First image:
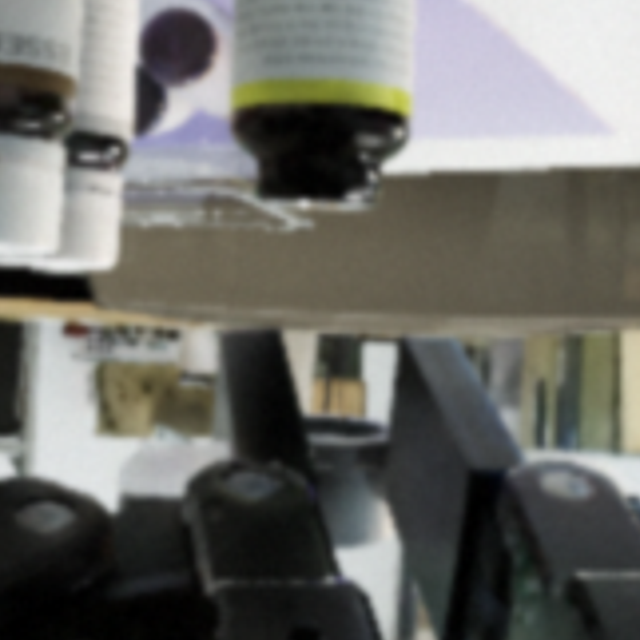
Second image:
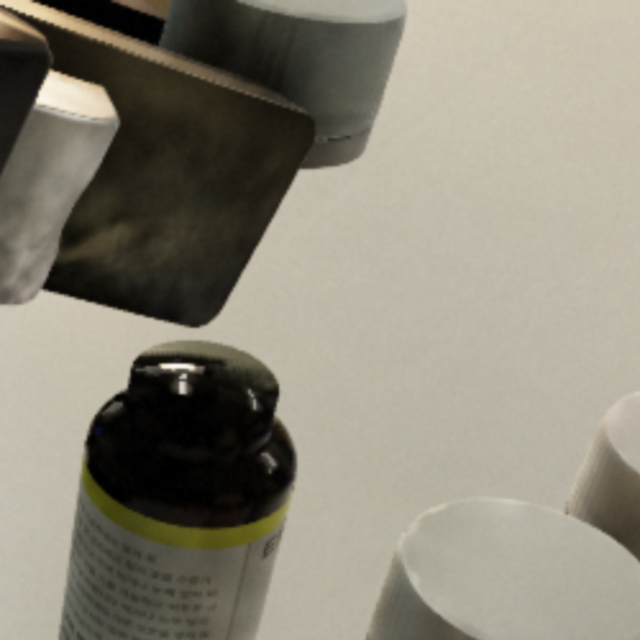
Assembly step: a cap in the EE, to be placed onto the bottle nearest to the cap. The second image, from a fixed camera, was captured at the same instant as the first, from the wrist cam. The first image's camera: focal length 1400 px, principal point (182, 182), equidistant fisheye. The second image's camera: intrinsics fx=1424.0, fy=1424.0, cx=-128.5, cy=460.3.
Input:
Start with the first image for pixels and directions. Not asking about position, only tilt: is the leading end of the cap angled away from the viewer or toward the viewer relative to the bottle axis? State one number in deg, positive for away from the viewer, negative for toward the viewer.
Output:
-6

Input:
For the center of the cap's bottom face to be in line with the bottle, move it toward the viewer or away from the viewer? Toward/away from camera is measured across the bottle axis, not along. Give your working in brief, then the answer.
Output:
The first image: leading end at (321, 426), bottle at (317, 202)
The second image: leading end at (254, 123), bottle at (204, 380)
Let g be the gap along the axis, d the offset away from the first image's camera, and s the offset to the right in the first image
s ≈ 1.7 mm
In the first image it looks 28.8 mm out along the axis: 0.99 g + 0.1 d = 28.8
In the second image it looks 0.0 mm across the axis (right is positive): 0.7 d - 0.72 s = 0.0
Solving: g = 28.9 mm, d = 1.7 mm
Answer: toward

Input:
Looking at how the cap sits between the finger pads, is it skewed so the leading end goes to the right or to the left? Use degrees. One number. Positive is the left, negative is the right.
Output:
-1

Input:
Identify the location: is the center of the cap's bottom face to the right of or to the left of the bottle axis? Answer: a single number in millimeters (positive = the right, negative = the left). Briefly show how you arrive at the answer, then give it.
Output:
Leading end at (321, 426), bottle at (317, 202)
Gap along the axis ≈ 28.7 mm
Pushed straight on, it lands at (330, 204)
Its miss has a component of 13.3 px to the right
Scale that way ≈ 7.74 px/mm
Offset = 13.3 / 7.74 = 1.7 mm
Answer: 1.7

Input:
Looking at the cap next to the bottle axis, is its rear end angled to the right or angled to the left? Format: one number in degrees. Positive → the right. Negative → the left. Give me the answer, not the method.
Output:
-1

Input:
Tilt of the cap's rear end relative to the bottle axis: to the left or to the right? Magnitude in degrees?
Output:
1° left
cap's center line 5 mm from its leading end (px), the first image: (319, 464)
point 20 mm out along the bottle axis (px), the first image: (311, 358)
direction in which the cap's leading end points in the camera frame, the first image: [0.05, -1.00, 0.00]
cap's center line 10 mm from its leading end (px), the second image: (283, 22)
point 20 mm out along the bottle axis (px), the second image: (236, 215)
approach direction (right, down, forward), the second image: [-0.02, 0.79, 0.61]
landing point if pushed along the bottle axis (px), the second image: (207, 368)

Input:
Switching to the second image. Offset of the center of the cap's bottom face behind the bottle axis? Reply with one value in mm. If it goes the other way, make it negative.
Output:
2.5

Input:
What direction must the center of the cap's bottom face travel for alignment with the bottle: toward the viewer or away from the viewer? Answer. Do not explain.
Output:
toward
